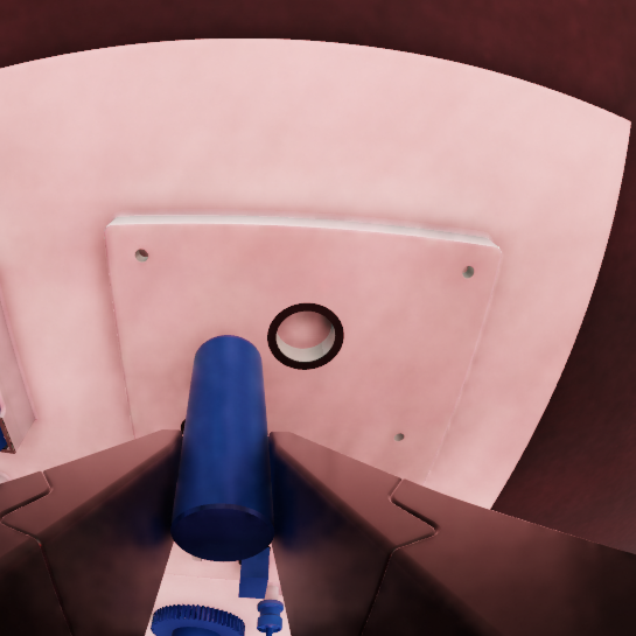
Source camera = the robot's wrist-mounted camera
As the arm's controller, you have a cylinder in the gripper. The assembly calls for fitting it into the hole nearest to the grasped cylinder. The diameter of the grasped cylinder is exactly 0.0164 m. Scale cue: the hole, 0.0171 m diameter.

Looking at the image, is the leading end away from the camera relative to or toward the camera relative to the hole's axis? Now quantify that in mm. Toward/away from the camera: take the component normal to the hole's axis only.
toward, 6 mm
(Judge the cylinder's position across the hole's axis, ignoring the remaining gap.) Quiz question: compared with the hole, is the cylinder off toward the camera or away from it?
Toward it
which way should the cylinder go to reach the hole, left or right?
right
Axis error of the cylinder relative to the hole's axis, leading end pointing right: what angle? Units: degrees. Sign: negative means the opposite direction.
-3
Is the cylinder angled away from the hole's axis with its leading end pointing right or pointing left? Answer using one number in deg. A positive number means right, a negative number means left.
-3
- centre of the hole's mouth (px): x=305, y=337
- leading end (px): x=227, y=363
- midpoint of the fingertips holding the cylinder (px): x=231, y=447
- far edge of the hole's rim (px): x=304, y=363
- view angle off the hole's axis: 31 degrees
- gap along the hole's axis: 22 mm
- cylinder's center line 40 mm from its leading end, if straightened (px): x=209, y=493
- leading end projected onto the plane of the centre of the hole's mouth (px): x=233, y=320
